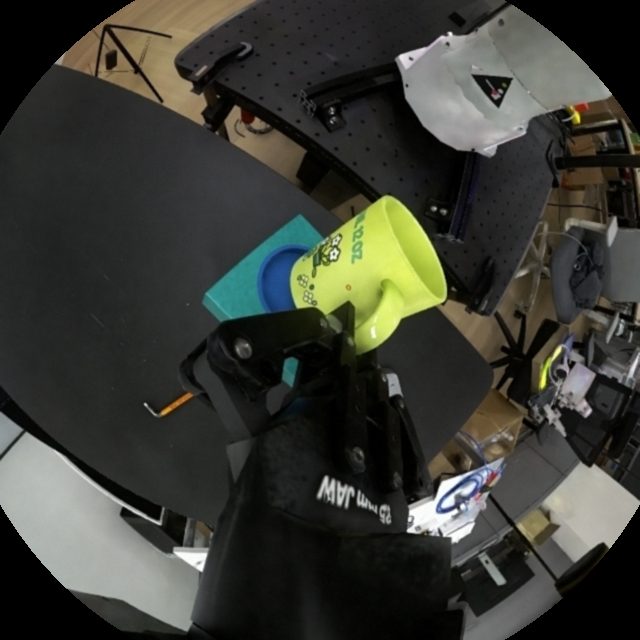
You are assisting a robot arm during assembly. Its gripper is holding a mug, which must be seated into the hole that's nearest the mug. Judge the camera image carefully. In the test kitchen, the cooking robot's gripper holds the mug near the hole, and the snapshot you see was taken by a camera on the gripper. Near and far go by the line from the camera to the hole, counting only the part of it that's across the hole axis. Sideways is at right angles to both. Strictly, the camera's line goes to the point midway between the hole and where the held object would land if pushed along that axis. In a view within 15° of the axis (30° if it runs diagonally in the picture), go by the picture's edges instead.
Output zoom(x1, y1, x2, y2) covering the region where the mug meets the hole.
zoom(190, 120, 470, 400)
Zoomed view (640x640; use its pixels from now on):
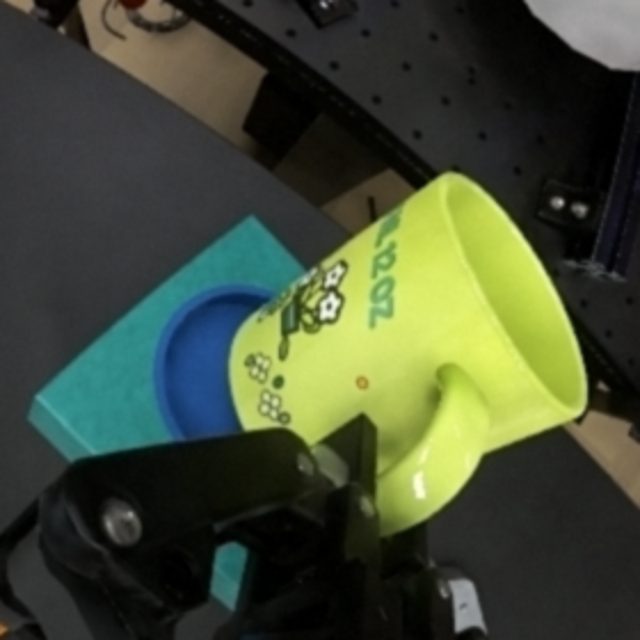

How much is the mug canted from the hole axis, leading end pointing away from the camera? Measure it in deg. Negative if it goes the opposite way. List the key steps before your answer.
Leading end at (312, 404)
50 mm back along its center line: (412, 348)
If it were straight, that would be at (393, 361)
The difference has a component of 26.3 px away from the camera
At about 2.0 px/mm, that's 26.3 / 2.0 = 13.2 mm
Its back end leans asin(13.2 / 50) = 15° that way, so its leading end points toward the camera
Answer: -15

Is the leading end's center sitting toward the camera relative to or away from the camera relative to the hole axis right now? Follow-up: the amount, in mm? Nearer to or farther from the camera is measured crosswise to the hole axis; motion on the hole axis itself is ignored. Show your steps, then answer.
Leading end at (312, 404), hole at (260, 384)
Gap along the axis ≈ 23.8 mm
Pushed straight in, it lands at (282, 420)
Its miss has a component of 0.1 px away from the camera
Scale that way ≈ 1.95 px/mm
Offset = 0.1 / 1.95 = 0.1 mm
Answer: Away, 0.1 mm
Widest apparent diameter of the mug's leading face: 211 px
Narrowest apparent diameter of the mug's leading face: 130 px
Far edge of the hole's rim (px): (327, 346)
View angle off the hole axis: 34°
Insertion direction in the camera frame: [-0.51, 0.21, 0.83]
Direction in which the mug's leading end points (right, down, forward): [-0.67, 0.33, 0.66]
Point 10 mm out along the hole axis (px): (271, 376)
